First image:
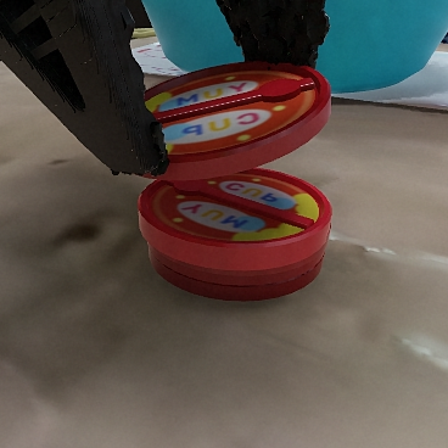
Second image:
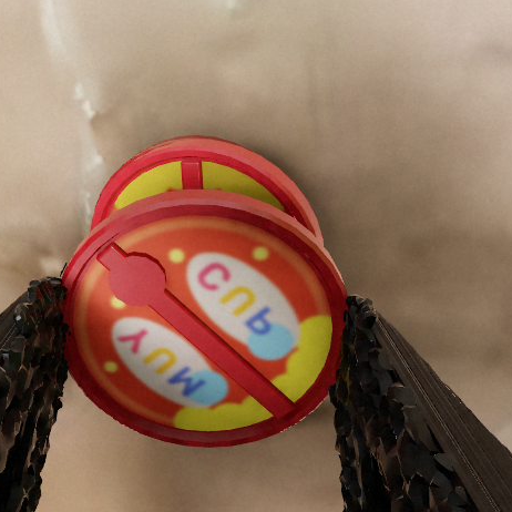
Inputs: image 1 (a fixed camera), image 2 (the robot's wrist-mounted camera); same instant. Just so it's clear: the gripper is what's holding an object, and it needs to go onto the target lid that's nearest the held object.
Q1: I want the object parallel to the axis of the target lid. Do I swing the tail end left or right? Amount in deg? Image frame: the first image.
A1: right, 12.6°
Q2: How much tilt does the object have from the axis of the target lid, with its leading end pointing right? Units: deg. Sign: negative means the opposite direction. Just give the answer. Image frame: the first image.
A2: 12.6
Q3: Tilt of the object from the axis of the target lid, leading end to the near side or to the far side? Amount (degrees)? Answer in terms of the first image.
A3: far side, 8.4°
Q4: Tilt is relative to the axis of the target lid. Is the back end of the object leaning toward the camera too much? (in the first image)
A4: Yes
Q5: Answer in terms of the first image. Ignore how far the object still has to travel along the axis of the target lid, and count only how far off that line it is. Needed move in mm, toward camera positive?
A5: -4.3 mm
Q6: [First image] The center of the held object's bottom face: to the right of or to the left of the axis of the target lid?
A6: left
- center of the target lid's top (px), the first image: (235, 197)
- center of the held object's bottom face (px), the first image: (217, 121)
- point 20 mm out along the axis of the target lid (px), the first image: (239, 118)
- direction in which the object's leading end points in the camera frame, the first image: [0.19, 0.71, 0.67]
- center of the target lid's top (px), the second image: (196, 263)
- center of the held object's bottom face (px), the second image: (199, 321)
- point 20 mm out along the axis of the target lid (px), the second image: (165, 309)
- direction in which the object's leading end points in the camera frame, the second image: [0.11, -0.39, 0.92]
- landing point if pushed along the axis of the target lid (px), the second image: (226, 273)
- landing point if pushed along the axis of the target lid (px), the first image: (215, 204)
